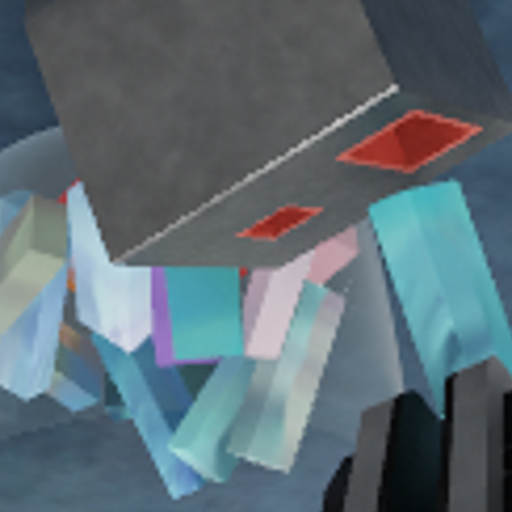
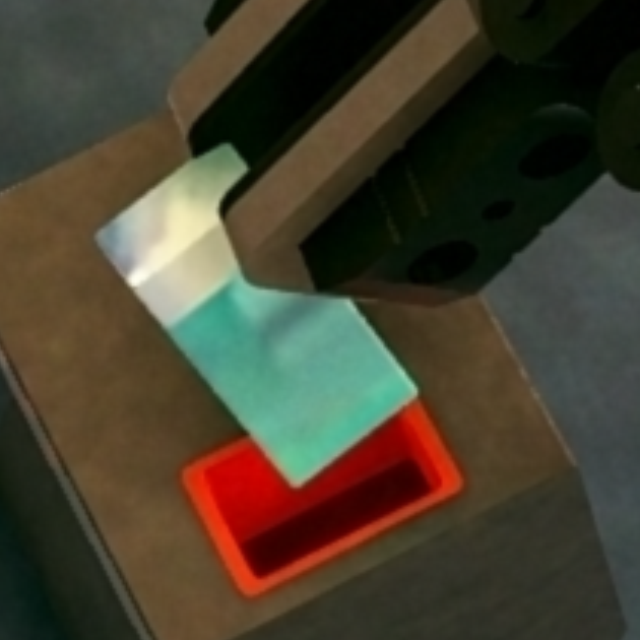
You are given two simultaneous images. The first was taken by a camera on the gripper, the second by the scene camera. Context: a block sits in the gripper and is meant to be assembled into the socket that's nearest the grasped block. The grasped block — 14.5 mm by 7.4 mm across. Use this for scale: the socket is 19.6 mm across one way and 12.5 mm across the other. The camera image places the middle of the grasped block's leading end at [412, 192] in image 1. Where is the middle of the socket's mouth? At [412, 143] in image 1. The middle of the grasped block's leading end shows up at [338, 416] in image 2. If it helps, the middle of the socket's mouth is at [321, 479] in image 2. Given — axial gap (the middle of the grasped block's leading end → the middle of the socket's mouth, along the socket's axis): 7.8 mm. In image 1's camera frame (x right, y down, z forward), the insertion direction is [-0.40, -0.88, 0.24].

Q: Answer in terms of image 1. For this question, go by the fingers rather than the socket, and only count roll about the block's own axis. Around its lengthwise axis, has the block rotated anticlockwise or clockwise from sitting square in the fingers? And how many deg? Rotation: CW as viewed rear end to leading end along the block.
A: Anticlockwise, 14°

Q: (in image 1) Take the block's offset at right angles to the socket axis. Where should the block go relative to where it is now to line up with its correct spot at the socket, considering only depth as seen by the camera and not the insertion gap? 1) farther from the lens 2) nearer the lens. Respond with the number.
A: 1

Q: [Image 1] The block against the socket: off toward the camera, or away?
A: toward the camera

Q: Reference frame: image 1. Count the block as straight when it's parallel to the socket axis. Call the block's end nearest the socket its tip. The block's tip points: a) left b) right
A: b

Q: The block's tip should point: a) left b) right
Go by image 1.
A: a

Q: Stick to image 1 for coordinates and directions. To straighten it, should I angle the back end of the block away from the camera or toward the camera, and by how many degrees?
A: Toward the camera, 11 degrees

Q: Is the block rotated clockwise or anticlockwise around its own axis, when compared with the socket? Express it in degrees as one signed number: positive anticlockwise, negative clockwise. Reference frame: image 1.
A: +8

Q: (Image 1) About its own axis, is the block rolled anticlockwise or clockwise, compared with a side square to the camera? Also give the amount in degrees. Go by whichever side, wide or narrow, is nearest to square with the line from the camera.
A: Anticlockwise, 33°

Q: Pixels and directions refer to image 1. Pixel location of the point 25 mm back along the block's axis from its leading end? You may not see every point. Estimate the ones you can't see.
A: [470, 355]

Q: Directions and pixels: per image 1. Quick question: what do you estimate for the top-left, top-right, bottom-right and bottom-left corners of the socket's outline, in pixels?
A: [345, 156], [414, 114], [474, 130], [410, 168]

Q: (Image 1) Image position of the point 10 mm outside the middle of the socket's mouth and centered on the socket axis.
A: [438, 202]

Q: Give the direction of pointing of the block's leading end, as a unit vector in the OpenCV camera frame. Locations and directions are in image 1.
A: [-0.34, -0.94, 0.05]

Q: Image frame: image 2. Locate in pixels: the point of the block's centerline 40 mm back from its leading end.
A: [185, 221]

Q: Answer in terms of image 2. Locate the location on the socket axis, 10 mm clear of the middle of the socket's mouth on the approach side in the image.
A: [305, 437]

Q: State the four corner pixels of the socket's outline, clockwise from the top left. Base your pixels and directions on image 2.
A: [198, 472], [386, 377], [445, 485], [256, 582]

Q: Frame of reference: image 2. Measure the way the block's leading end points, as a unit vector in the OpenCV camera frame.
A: [0.37, 0.46, 0.81]

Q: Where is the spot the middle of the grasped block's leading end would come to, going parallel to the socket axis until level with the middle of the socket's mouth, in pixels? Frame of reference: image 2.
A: [350, 449]

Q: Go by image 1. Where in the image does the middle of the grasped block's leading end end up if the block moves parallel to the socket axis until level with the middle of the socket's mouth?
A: [392, 145]

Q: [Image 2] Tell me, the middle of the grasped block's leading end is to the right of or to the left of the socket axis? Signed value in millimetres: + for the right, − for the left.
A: +3.5

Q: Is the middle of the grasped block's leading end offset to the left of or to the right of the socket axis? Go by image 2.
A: Right
